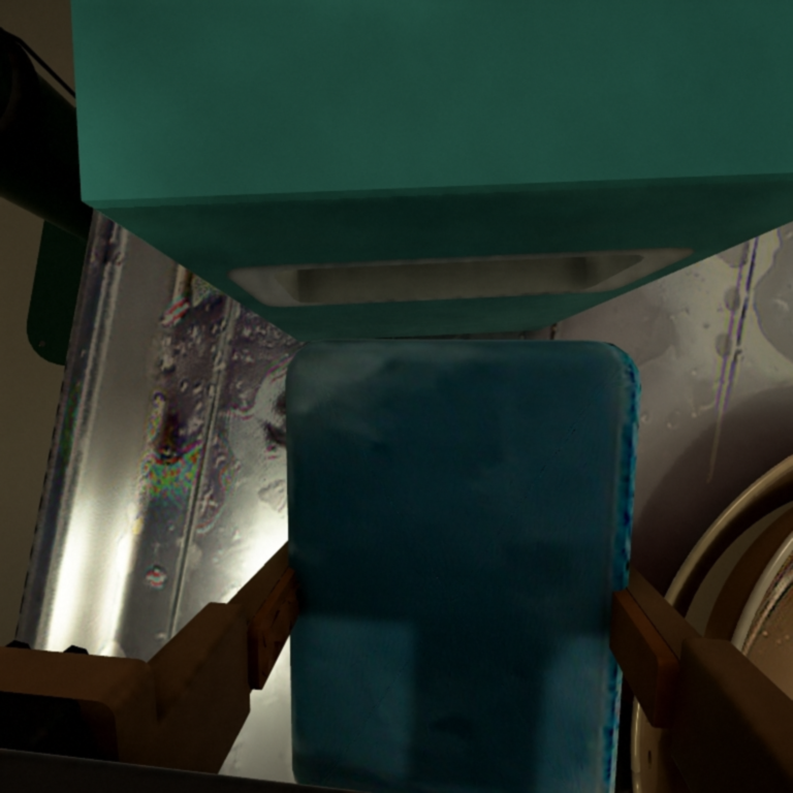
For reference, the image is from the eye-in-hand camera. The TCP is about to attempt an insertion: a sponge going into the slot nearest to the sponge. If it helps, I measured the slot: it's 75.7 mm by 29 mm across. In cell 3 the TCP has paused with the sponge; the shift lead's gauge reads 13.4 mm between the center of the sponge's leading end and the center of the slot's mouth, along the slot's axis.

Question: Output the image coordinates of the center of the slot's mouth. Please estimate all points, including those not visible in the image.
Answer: [452, 281]
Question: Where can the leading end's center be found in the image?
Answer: [455, 340]
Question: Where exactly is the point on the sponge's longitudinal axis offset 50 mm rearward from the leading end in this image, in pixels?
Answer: [450, 552]
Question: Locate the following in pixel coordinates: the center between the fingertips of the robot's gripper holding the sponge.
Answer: [448, 569]
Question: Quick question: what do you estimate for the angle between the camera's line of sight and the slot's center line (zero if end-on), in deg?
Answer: 76 degrees
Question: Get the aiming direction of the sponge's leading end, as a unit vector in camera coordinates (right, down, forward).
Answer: [0.01, -0.99, -0.10]
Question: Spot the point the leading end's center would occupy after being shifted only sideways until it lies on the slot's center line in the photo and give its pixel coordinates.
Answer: [455, 340]
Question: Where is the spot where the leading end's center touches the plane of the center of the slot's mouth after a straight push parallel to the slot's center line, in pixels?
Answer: [451, 281]
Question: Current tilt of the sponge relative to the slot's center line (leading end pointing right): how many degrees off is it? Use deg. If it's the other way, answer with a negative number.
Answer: 4
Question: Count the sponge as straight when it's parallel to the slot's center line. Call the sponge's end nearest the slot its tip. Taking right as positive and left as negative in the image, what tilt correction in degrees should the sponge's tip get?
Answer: -4°
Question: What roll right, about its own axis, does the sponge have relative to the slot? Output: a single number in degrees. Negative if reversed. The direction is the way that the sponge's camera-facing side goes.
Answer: -8
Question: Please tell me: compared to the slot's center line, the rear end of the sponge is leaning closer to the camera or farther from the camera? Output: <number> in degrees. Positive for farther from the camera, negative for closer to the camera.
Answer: 5
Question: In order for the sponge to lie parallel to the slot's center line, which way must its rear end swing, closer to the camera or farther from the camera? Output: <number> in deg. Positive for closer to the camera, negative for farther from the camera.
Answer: 5
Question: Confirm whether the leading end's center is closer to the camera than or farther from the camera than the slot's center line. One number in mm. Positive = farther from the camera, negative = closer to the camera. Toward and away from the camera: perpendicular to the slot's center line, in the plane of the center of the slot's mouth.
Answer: 0
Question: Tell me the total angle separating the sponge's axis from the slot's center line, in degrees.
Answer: 7 degrees
